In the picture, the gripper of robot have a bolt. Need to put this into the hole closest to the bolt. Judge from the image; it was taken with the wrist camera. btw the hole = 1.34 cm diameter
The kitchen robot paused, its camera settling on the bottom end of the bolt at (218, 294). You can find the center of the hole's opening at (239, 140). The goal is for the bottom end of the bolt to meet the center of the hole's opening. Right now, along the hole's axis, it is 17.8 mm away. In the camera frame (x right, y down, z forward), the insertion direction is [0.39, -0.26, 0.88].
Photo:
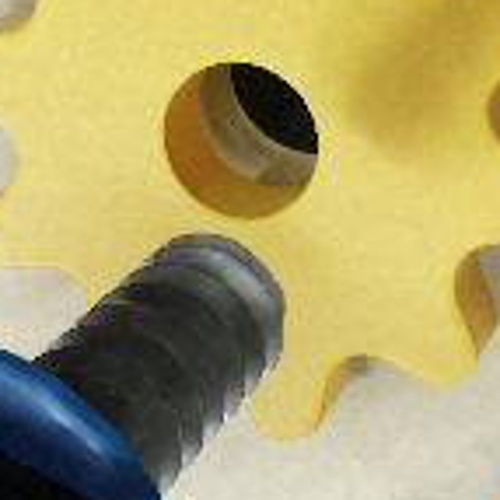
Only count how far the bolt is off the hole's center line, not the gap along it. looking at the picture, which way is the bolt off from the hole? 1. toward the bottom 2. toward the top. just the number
1
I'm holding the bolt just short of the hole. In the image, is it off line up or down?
down
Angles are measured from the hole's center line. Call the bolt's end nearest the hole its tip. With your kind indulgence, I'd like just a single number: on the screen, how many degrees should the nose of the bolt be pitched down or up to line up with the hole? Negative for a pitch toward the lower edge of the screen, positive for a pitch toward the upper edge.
-2°
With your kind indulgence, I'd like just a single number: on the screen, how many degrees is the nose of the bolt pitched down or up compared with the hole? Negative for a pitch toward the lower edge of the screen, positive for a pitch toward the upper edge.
+2°
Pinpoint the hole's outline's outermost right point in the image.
(318, 150)
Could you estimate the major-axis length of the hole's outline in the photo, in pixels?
163
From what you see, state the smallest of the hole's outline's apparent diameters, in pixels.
147
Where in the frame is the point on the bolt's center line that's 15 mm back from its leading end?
(142, 370)
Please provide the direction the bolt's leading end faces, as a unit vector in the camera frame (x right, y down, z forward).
[0.43, -0.29, 0.86]
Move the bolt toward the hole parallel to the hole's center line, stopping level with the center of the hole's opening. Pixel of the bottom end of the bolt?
(285, 222)
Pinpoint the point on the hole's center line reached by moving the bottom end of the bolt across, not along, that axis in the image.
(168, 205)
